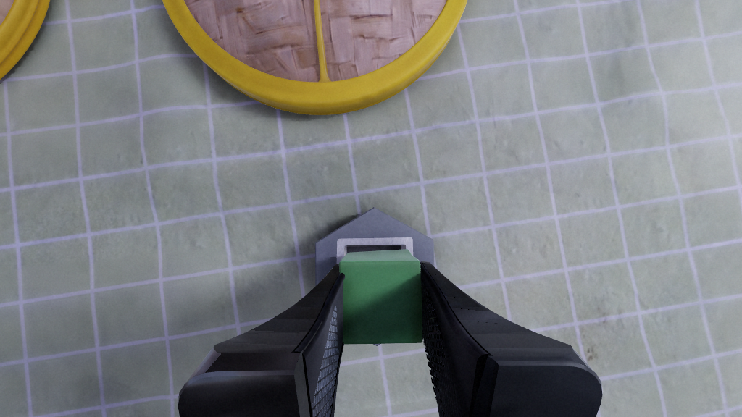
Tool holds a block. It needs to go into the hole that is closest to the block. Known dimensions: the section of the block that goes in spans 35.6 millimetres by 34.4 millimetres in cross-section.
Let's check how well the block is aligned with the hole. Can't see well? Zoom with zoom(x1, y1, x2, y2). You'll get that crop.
zoom(330, 240, 440, 350)
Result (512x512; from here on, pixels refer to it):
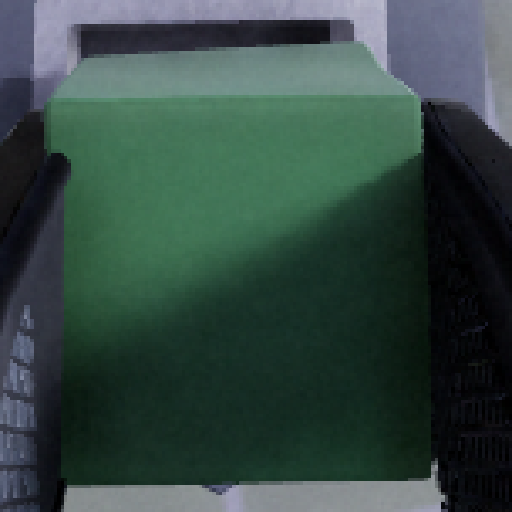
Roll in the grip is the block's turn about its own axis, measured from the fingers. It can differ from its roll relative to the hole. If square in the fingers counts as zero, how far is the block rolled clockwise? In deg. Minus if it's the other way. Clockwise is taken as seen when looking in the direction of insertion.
-2
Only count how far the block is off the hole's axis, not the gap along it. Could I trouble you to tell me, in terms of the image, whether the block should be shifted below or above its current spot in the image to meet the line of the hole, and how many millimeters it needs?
Above, 1.4 mm
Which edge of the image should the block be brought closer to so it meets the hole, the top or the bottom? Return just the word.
top
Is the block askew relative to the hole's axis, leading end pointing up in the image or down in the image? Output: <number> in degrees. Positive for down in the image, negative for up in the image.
0
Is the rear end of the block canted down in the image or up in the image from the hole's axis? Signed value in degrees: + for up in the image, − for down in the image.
0
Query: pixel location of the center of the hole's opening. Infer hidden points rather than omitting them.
(212, 166)
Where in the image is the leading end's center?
(229, 191)
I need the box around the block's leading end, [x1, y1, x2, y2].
[78, 39, 383, 341]
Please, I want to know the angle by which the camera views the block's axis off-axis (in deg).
14°
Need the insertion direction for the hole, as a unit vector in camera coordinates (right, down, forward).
[-0.03, 0.05, 1.00]
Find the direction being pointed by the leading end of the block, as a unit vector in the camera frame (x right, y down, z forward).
[0.01, 0.05, 1.00]
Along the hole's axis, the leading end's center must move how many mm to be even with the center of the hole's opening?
Can't tell exactly when looking along the axis: probably 0 to 9 mm. A side view would help.
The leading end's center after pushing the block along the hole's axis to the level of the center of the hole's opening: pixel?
(226, 177)
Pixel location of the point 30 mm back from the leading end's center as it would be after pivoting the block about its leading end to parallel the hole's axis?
(248, 273)
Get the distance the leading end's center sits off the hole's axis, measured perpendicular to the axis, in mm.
2.2 mm
